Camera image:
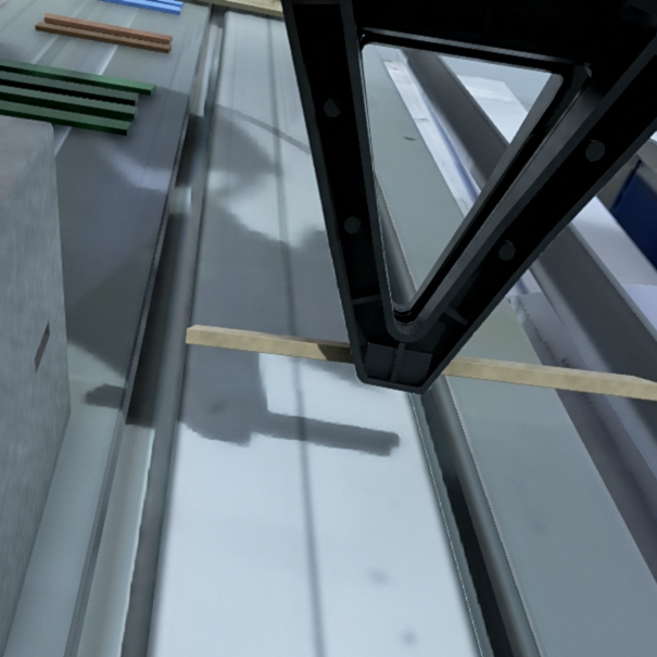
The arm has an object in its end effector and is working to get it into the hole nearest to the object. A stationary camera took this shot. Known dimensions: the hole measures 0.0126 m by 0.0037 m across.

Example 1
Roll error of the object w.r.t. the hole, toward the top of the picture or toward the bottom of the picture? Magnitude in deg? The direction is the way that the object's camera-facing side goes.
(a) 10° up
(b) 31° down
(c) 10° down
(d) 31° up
d
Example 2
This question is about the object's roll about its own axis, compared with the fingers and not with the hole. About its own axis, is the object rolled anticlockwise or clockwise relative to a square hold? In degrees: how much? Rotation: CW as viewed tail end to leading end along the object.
14° clockwise
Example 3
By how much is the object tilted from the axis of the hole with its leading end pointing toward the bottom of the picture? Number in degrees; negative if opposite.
-1
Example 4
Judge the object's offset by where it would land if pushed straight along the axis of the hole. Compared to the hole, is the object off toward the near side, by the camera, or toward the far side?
Toward the near side, 3.1 mm.
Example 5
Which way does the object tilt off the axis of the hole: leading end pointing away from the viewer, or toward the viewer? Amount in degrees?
13° away
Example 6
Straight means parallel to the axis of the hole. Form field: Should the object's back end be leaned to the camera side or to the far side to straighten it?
The back end should be leaned 13° to the far side.
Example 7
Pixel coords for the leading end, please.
[188, 333]
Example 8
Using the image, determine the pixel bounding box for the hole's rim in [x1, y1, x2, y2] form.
[34, 321, 49, 373]
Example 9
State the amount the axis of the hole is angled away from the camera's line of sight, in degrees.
78
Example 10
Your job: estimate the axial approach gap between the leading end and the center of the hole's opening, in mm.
29.0
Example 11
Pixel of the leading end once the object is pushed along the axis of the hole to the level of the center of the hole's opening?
[41, 317]
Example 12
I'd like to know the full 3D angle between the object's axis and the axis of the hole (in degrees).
13
